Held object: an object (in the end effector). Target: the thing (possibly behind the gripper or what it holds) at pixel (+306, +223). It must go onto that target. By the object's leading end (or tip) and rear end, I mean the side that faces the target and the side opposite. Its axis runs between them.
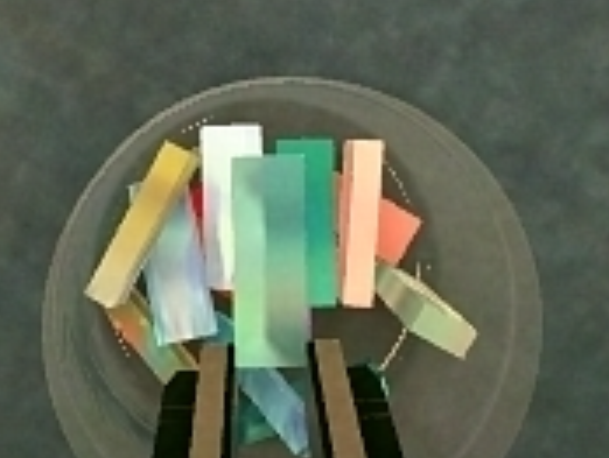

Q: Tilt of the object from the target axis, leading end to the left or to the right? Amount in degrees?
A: Can't tell exactly from this view: somewhere between 3 degrees left and 25 degrees right. A closer look or another angle would help.
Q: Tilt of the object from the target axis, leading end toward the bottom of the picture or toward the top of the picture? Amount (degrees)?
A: Can't tell exactly from this view: probably between 13 degrees up and 15 degrees down. A closer look or another angle would help.
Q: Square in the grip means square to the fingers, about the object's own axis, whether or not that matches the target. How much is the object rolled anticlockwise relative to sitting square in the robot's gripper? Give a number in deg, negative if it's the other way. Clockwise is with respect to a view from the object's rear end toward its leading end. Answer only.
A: -1
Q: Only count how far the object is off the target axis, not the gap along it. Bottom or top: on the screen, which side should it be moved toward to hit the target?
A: top
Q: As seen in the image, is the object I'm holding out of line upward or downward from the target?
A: downward
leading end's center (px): (268, 257)
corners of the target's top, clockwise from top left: (275, 139), (334, 138), (337, 306), (279, 308)
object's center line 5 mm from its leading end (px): (269, 259)
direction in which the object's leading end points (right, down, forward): [-0.03, 0.03, 1.00]
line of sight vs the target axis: 10 degrees
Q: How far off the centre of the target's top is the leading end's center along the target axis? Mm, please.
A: Unclear from nearly end-on: roughly 27 to 48 mm. A side view would help.
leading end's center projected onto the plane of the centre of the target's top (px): (256, 237)
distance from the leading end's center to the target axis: 13 mm
